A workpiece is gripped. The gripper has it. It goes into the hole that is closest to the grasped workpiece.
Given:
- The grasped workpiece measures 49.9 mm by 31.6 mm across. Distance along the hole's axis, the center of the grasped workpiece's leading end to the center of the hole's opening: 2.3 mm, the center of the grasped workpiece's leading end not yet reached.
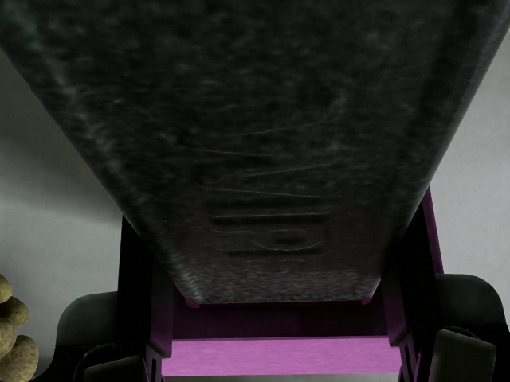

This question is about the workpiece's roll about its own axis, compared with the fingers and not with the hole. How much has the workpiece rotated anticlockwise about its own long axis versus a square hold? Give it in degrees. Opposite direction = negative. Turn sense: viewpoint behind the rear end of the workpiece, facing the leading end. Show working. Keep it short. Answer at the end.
Across its leading end, its midline runs from (188, 249) to (367, 244)
Square in the fingers, that would run from (188, 252) to (367, 242)
So it's rolled about 1° clockwise
Answer: -1
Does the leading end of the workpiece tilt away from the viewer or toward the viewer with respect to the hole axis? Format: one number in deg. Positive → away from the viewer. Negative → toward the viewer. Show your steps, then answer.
If it were straight, the workpiece would be seen about 22° from end-on
It's seen about 18° from end-on
Its rear end leans 22 - 18 = 4° toward the viewer, so its leading end points away from the viewer
Answer: 4
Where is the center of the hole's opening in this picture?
(277, 250)
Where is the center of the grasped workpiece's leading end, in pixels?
(277, 247)
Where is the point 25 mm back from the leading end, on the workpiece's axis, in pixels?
(274, 214)
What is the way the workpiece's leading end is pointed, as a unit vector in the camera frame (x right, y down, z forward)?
[0.06, 0.41, 0.91]
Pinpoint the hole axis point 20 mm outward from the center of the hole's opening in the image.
(274, 219)
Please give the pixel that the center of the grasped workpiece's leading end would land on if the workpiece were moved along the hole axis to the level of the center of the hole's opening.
(277, 250)
